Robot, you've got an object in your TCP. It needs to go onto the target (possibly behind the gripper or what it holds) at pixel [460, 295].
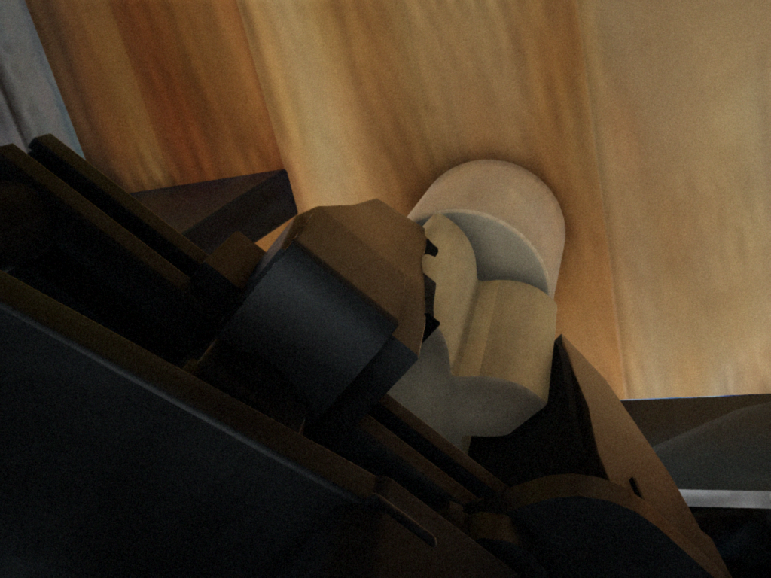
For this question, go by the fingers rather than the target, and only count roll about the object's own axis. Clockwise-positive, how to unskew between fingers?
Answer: +2°
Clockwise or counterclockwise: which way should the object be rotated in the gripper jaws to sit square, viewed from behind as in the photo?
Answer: Clockwise
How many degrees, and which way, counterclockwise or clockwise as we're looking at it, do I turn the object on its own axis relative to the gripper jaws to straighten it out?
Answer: 2 degrees clockwise
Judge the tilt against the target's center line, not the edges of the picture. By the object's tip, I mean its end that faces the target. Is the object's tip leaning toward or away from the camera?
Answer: It's leaning toward the camera.
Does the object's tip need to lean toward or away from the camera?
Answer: It needs to lean away from the camera.
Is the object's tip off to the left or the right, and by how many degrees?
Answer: The left, 4°
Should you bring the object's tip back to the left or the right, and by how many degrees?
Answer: The right, 4°
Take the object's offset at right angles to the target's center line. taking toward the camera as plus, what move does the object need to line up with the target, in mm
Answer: +1.9 mm
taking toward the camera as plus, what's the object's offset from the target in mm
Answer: -1.9 mm
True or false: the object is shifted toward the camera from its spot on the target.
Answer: False
